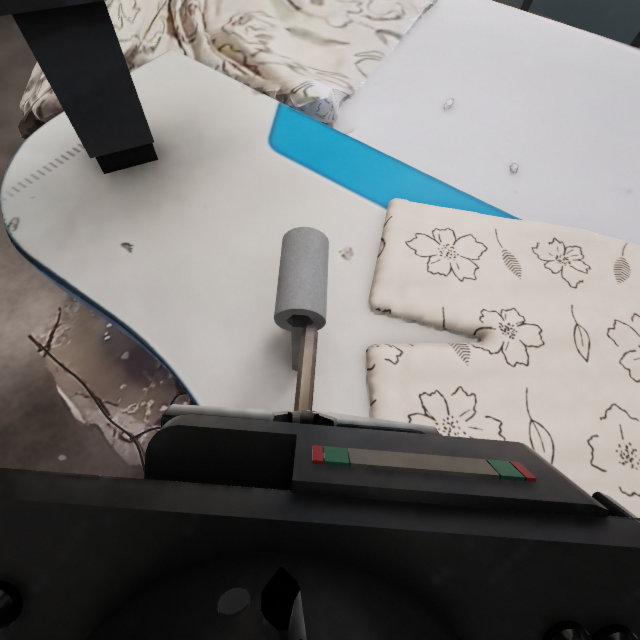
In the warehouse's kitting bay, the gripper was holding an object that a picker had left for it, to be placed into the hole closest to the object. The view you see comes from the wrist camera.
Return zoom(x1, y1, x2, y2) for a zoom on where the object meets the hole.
zoom(270, 300, 370, 400)
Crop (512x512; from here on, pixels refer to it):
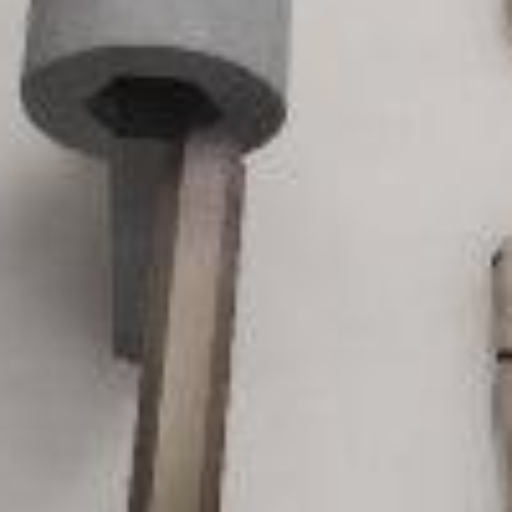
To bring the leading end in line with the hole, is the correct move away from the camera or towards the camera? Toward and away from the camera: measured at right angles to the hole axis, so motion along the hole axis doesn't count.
towards
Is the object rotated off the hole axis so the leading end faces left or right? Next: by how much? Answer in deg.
right, 2°
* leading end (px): (206, 141)
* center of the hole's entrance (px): (153, 109)
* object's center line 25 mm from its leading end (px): (180, 436)
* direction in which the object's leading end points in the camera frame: [0.07, -0.87, 0.49]
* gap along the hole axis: 1.4 mm
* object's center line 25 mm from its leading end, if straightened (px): (189, 438)
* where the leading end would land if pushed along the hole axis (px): (207, 126)
